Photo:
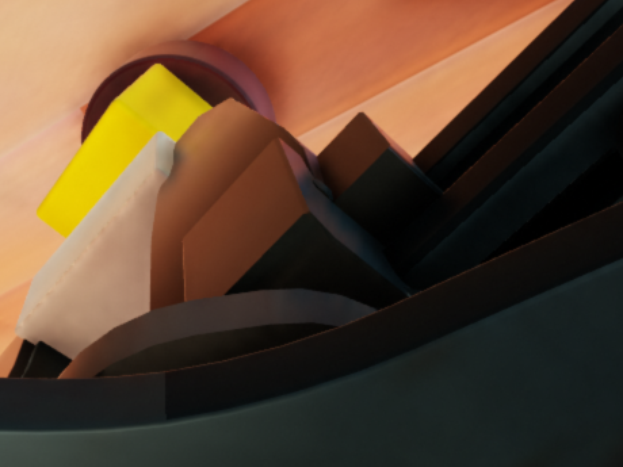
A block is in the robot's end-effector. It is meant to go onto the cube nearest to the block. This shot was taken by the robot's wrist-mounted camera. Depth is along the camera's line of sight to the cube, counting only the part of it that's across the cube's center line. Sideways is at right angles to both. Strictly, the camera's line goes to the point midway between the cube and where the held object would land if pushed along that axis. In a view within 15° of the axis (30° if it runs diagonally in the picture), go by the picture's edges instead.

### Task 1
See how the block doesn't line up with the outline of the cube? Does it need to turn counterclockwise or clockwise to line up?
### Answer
counterclockwise

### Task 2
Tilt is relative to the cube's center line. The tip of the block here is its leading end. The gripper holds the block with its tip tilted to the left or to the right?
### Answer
The tip is tilted to the left.

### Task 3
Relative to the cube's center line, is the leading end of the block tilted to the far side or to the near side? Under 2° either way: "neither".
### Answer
Far side

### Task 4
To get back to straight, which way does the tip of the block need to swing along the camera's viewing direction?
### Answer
Toward the camera

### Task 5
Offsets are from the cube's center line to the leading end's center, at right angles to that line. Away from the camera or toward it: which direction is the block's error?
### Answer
Toward the camera.

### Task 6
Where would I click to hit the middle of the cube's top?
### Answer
[135, 210]

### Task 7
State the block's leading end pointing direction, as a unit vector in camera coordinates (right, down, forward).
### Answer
[-0.05, -0.50, 0.87]

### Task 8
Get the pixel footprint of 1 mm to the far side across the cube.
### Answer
5.0

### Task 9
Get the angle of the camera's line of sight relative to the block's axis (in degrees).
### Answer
28

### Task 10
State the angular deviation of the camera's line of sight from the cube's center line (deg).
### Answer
29

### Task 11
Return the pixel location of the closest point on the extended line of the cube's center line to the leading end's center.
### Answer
[87, 281]

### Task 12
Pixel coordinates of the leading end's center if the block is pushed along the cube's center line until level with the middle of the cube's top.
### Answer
[208, 197]

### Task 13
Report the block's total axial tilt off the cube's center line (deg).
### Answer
13
